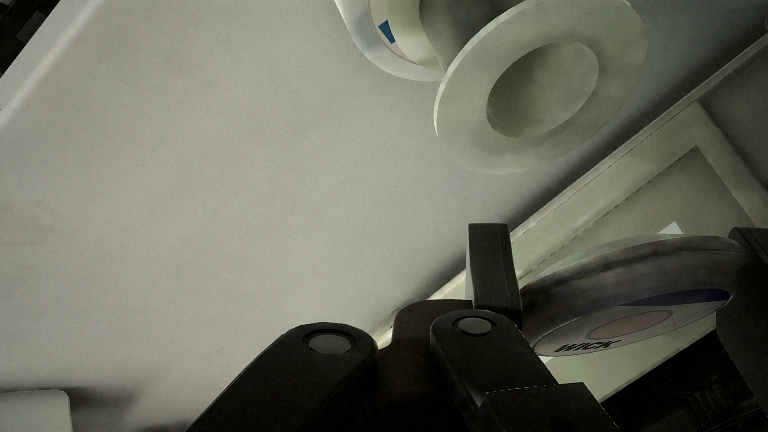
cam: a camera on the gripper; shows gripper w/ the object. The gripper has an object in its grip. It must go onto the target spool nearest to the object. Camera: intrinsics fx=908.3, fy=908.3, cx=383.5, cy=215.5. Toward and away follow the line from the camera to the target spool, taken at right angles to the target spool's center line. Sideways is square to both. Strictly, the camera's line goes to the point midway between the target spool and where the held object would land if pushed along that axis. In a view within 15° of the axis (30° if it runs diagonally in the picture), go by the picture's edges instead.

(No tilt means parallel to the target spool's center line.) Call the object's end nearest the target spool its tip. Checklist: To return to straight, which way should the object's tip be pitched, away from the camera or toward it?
The tip should be pitched 11° away from the camera.
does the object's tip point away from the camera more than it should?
no
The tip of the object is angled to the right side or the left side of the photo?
It is angled to the right side.
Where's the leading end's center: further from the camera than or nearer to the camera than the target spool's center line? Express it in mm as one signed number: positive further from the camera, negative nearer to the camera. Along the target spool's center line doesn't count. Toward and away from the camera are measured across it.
11.4
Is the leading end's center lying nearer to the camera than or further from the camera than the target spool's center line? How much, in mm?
11.4 mm further
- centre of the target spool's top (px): [543, 92]
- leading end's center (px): [609, 264]
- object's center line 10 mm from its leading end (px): [626, 318]
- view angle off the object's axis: 75°
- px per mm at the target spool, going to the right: 5.5
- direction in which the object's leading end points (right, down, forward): [-0.21, -0.91, 0.37]
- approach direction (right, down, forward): [-0.30, -0.76, 0.58]
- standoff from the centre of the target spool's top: 31.6 mm
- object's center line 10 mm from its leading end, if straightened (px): [635, 310]
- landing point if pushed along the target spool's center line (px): [537, 137]
